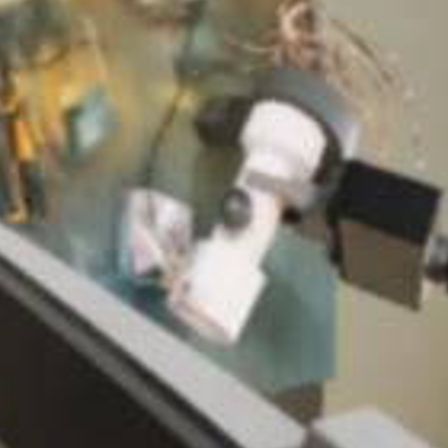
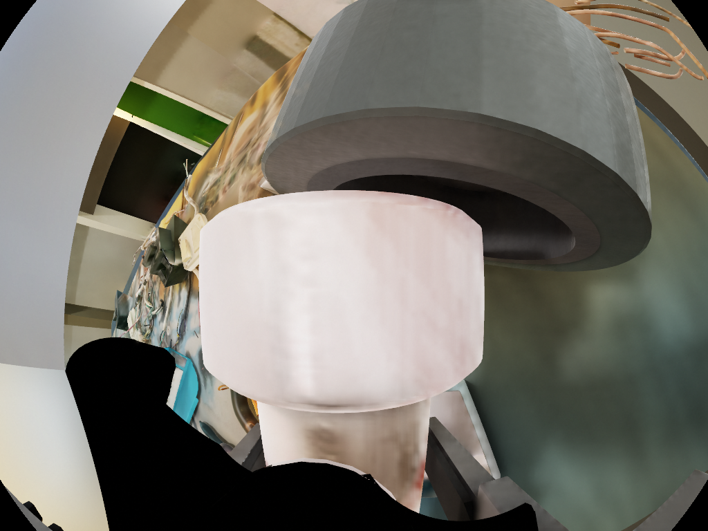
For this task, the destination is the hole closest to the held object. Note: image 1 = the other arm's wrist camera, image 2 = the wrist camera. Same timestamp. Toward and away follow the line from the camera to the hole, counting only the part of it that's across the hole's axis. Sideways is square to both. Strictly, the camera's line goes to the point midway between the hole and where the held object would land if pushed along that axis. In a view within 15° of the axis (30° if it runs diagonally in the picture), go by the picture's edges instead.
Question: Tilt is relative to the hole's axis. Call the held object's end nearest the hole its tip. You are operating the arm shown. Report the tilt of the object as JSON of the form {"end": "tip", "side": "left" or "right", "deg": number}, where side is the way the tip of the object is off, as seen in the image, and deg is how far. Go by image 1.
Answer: {"end": "tip", "side": "left", "deg": 5}
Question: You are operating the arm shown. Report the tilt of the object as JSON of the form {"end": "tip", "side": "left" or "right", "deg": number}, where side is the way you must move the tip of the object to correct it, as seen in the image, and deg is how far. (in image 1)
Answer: {"end": "tip", "side": "right", "deg": 5}
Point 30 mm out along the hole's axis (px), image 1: [277, 165]
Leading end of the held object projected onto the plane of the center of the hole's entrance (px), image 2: [348, 199]
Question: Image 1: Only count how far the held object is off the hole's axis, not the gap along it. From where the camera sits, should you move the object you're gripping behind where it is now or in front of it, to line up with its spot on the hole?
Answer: Behind
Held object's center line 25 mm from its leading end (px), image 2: [342, 321]
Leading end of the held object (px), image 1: [289, 124]
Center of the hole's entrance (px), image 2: [451, 229]
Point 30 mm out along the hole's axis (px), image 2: [429, 328]
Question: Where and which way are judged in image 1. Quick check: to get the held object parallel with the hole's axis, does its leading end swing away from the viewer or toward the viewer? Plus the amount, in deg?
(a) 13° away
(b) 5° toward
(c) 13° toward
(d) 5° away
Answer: a
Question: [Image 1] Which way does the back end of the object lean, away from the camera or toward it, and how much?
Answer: Away from the camera, 13 degrees.
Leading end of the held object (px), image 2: [340, 228]
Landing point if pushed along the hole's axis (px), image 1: [293, 117]
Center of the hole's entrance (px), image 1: [290, 140]
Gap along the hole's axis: 8.5 mm
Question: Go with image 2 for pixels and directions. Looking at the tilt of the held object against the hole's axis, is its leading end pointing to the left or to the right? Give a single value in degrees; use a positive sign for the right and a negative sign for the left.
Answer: -14
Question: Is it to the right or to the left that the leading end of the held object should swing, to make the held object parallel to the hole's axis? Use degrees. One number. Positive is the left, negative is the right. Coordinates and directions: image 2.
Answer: -14
